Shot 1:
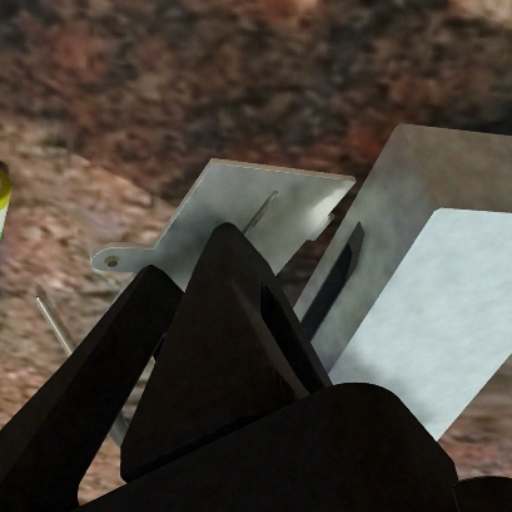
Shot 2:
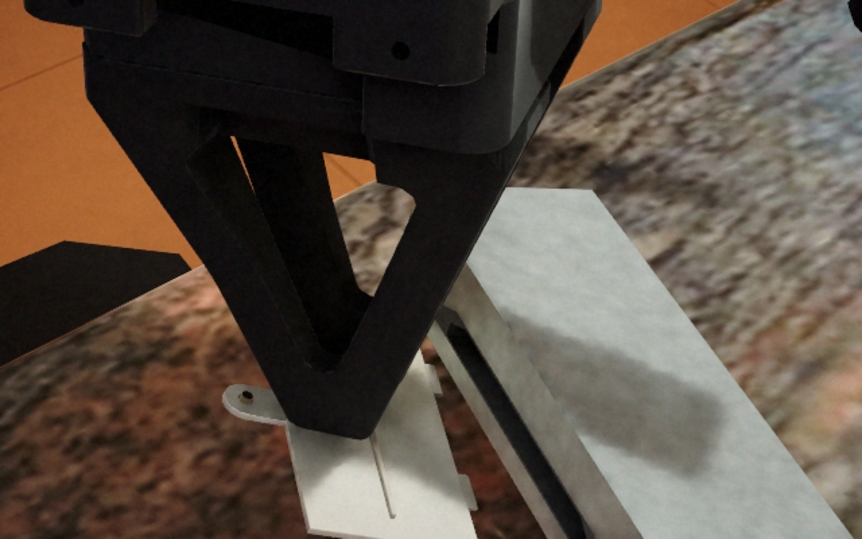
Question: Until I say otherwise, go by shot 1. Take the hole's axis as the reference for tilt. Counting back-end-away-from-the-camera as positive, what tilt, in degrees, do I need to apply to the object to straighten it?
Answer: 10.5 degrees
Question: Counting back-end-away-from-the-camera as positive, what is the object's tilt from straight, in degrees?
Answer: -10.5 degrees
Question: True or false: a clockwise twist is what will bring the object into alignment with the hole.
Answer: False
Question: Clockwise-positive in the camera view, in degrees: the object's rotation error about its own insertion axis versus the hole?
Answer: 4.3°
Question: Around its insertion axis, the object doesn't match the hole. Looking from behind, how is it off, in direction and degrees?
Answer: Clockwise by 4.3°
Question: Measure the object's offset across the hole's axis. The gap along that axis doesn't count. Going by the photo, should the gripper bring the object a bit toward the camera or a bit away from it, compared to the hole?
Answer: A bit away from the camera, 2.4 mm.
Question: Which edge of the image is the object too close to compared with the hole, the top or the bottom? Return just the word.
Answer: top
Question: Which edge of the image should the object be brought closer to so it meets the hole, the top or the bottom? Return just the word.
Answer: bottom
